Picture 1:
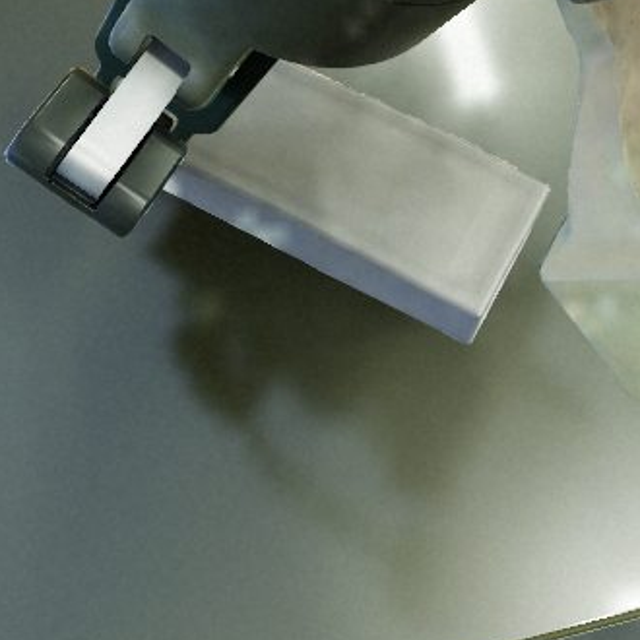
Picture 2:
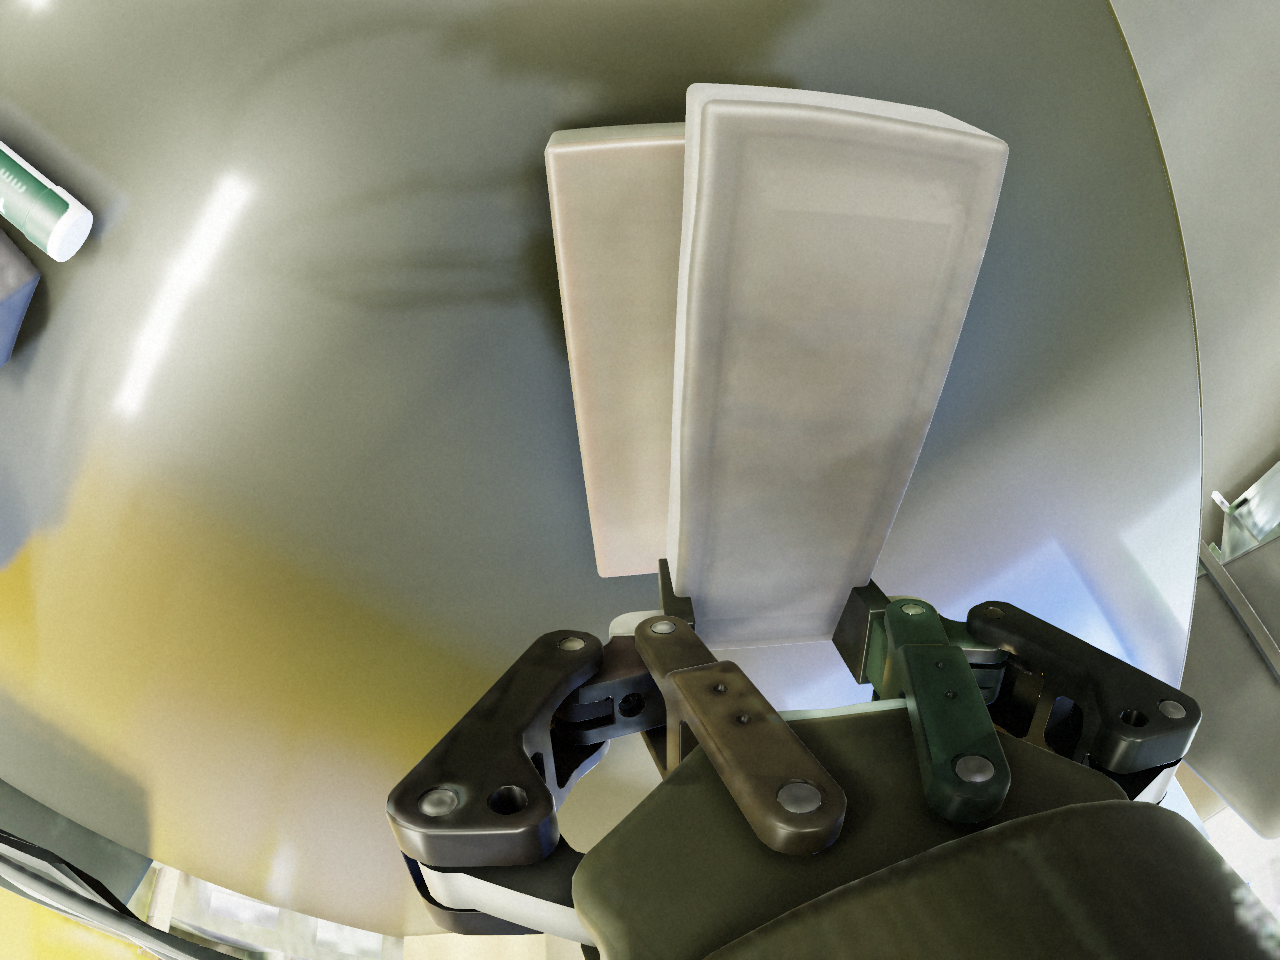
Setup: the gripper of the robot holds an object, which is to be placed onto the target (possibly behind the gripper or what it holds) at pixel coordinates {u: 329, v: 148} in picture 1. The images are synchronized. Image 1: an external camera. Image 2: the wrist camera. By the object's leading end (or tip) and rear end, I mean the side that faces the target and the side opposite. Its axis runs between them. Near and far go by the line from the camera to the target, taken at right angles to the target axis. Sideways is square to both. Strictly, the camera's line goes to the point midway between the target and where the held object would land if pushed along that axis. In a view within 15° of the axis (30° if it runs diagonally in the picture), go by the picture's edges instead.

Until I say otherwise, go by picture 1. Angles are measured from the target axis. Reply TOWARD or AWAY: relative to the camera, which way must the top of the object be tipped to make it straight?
TOWARD

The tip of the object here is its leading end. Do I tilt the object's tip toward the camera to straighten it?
No.

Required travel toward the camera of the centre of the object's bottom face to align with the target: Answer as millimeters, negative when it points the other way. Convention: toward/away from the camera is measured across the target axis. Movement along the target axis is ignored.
-22

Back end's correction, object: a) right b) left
a

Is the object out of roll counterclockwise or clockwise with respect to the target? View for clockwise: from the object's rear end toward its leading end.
Clockwise
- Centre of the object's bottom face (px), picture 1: (321, 193)
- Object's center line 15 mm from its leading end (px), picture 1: (320, 170)
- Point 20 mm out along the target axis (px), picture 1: (330, 119)
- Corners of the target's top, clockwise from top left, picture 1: (207, 18), (521, 165), (462, 289), (132, 131)
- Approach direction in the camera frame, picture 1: [-0.09, 0.31, 0.95]
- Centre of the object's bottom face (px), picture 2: (780, 390)
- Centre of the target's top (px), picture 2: (680, 399)
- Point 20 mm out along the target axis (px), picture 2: (692, 449)
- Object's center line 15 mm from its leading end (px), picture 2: (795, 432)
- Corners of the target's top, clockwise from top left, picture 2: (541, 146), (799, 135), (764, 564), (598, 580)
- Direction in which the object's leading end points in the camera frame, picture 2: [-0.04, -0.68, 0.73]
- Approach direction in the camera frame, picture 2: [-0.08, -0.64, 0.77]
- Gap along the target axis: 11 mm
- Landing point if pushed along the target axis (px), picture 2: (767, 365)
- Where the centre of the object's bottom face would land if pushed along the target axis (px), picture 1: (321, 207)
